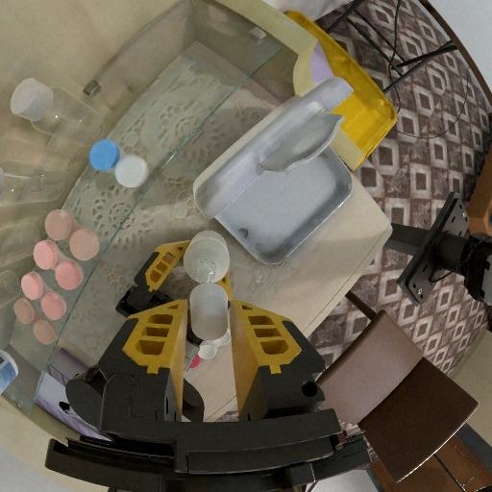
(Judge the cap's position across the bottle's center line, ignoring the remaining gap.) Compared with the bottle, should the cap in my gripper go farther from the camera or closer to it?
It should go closer to the camera.

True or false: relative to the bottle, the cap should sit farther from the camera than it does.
False

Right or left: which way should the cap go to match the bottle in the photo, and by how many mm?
Left, 3.7 mm

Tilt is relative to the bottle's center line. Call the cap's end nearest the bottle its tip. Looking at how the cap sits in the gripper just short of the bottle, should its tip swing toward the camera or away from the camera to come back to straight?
Its tip should swing 9° away from the camera.
